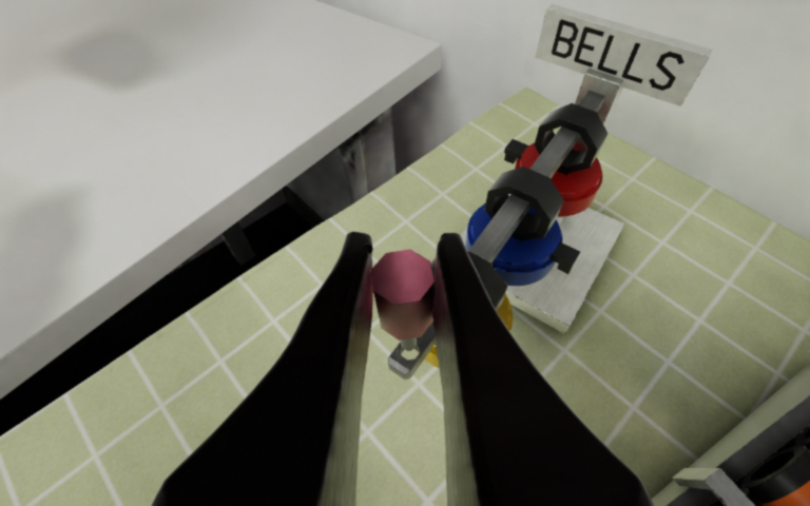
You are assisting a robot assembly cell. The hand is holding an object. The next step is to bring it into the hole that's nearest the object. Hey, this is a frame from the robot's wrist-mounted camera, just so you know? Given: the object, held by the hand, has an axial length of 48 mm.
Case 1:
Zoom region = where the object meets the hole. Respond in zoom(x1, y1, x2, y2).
zoom(360, 300, 470, 410)
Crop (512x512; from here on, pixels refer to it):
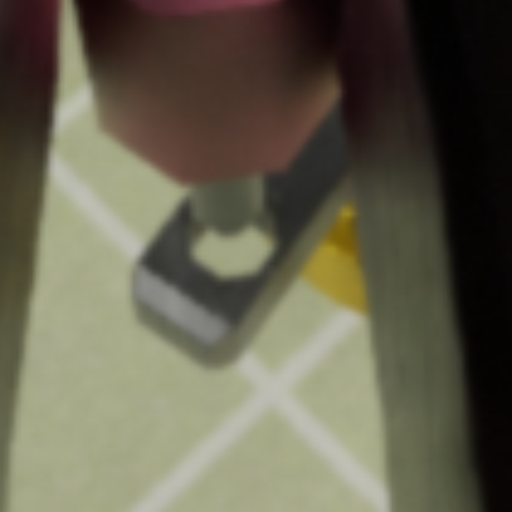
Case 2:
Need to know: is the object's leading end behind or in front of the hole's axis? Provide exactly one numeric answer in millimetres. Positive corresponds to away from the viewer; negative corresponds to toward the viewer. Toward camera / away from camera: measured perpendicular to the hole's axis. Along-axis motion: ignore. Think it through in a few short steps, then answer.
Leading end at (228, 224), hole at (232, 230)
Gap along the axis ≈ 2.4 mm
Pushed straight in, it lands at (229, 237)
Its miss has a component of 7.3 px toward the viewer
Scale that way ≈ 13.06 px/mm
Offset = 7.3 / 13.06 = 0.6 mm
Answer: -0.6
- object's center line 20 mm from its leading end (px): (218, 107)
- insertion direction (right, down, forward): [0.03, 0.57, 0.82]
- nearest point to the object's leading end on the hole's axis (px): (231, 216)
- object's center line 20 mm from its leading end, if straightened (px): (222, 101)
